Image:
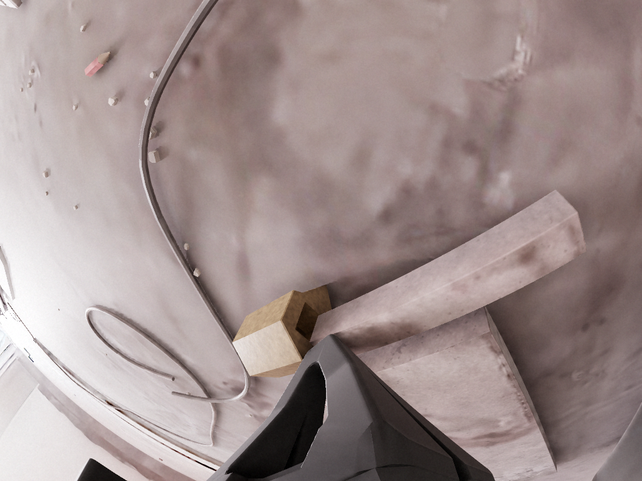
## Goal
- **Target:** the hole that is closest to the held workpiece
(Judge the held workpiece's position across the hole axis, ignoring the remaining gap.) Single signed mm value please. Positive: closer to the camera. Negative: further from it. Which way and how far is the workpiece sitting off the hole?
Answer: -3.0
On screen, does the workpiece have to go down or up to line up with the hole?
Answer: Up
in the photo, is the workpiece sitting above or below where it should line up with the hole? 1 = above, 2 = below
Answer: 2
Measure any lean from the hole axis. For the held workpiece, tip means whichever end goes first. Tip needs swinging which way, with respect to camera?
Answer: Toward the camera.
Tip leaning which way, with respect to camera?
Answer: Away from the camera.
